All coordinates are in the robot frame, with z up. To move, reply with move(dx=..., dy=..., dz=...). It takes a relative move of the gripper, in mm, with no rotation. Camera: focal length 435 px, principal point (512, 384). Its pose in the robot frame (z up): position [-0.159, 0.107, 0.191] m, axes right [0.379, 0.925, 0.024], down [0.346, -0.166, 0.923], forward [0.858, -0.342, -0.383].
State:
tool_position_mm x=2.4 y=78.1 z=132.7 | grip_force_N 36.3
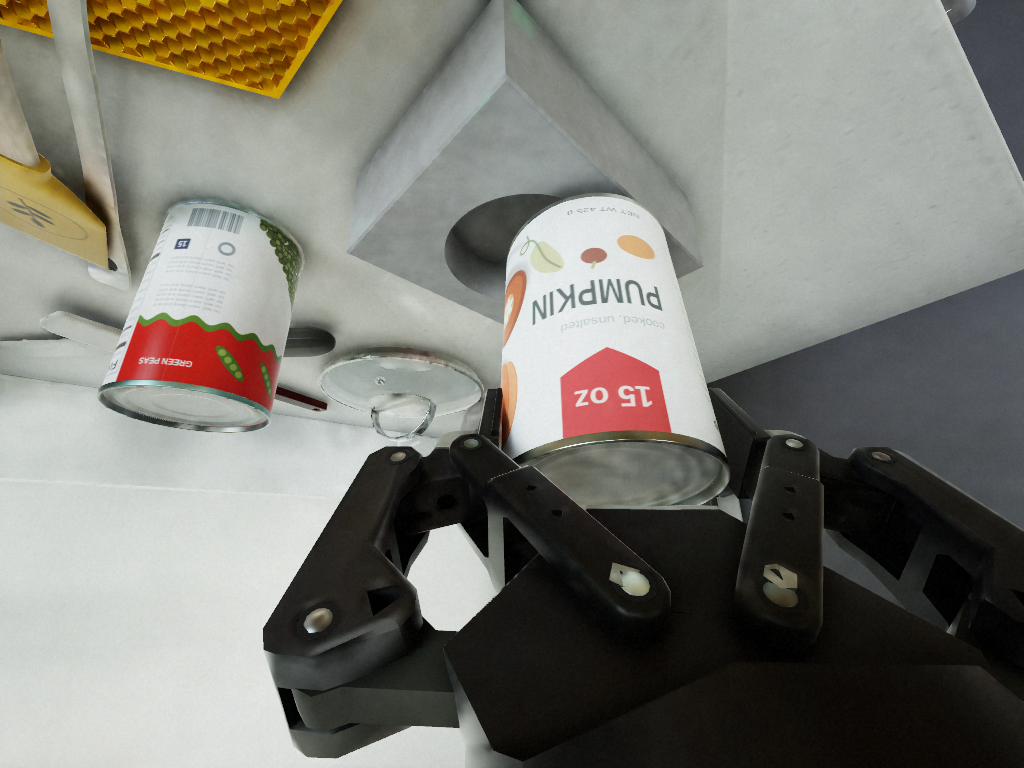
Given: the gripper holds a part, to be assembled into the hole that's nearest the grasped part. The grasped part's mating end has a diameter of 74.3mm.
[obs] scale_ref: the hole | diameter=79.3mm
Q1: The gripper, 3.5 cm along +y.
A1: move(dx=0.0, dy=35.0, dz=0.0)
